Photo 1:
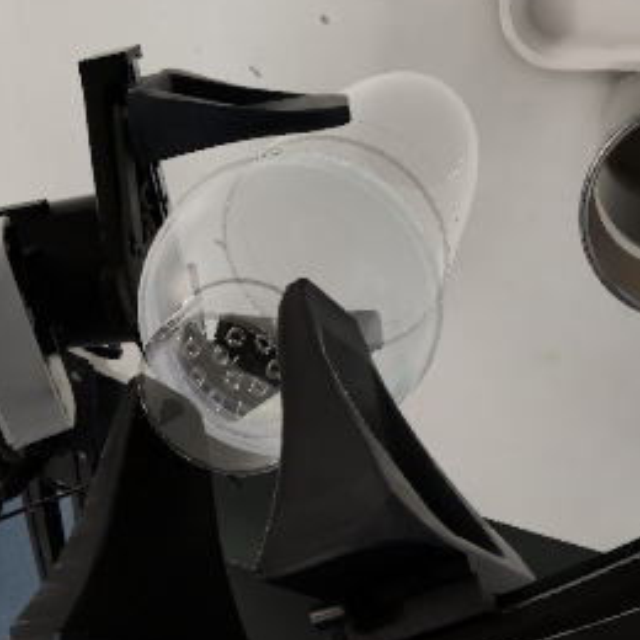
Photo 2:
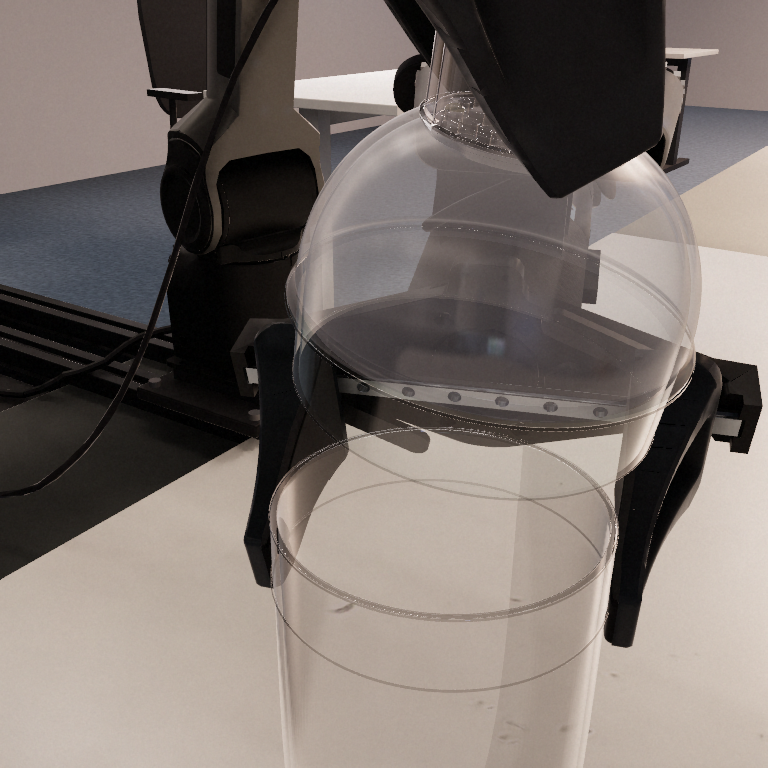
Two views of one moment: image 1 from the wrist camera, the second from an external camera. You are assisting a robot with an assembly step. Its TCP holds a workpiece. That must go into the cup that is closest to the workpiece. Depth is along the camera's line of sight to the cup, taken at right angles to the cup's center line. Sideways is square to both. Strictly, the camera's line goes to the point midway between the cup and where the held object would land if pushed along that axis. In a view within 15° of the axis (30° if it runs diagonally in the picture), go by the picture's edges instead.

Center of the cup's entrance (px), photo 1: (330, 250)
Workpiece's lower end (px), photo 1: (306, 281)
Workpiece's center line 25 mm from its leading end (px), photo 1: (284, 311)
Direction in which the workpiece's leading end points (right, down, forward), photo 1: [0.24, -0.27, 0.93]
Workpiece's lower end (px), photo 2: (473, 380)
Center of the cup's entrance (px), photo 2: (441, 505)
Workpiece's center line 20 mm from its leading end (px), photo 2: (490, 301)
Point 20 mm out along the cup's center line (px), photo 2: (444, 434)
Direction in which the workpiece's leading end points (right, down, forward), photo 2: [-0.12, 0.83, 0.54]
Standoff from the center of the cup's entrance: 37.1 mm
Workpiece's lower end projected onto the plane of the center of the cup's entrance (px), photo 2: (465, 519)
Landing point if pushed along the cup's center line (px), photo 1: (340, 232)
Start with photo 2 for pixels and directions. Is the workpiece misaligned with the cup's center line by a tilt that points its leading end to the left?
Yes
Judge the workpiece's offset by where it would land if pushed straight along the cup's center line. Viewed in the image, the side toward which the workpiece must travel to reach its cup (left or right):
Left
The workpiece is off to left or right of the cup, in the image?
Right
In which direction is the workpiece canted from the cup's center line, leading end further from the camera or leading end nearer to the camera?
Further
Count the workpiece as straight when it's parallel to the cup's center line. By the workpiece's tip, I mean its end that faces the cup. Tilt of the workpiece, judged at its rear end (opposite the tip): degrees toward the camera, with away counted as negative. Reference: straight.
8°
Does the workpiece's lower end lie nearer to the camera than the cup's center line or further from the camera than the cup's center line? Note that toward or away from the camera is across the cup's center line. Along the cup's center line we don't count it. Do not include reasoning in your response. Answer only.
Nearer
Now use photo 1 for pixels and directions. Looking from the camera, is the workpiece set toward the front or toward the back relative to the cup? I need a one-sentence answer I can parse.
It is set toward the front.
